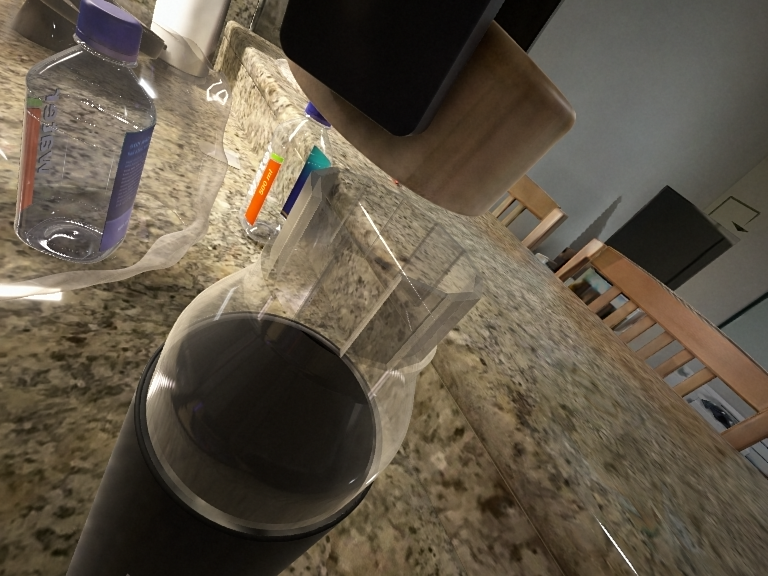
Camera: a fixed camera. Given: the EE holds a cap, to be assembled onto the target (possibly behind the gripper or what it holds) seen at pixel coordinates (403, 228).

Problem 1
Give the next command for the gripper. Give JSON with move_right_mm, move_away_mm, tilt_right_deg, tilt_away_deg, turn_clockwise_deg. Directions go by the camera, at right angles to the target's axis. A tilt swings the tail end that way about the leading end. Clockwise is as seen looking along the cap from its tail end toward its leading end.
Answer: {"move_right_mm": 12.0, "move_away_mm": -7.0, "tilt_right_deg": -5, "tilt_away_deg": 6, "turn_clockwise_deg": 0}
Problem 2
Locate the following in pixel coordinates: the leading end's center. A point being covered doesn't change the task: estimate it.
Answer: (397, 131)
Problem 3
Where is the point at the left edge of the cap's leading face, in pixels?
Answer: (298, 46)
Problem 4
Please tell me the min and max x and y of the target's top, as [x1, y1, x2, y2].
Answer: [310, 167, 483, 300]
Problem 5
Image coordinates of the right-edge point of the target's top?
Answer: (484, 283)
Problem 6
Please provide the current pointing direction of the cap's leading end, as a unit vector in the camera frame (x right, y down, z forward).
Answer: [-0.58, 0.61, 0.54]
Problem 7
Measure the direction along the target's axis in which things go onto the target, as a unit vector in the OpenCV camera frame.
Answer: [-0.53, 0.71, 0.47]
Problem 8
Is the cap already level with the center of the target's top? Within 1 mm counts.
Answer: No
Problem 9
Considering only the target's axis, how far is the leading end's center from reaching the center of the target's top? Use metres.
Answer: 0.014 m
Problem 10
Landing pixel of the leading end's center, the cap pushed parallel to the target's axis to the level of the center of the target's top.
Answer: (362, 188)
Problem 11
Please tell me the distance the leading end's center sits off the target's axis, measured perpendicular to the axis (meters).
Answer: 0.014
